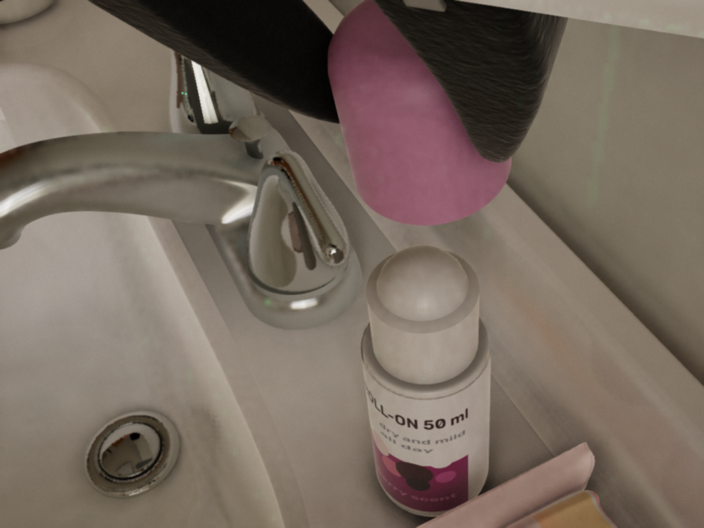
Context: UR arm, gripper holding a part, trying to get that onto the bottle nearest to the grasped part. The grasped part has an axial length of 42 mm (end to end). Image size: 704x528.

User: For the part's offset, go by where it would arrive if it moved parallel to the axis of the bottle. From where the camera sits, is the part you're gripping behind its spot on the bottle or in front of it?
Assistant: Behind
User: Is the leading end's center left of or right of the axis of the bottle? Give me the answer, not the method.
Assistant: right
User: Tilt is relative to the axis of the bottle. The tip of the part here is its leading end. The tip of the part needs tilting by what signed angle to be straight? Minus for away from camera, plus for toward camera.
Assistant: +5°
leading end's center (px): x=431, y=165
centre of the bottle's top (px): x=420, y=260
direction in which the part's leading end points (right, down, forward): [0.18, 0.60, 0.78]
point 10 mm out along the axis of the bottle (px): x=419, y=233
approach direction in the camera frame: [0.09, 0.67, 0.74]
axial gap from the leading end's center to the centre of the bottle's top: 31.5 mm
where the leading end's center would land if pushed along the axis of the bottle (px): x=434, y=256
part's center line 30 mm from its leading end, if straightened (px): x=427, y=56
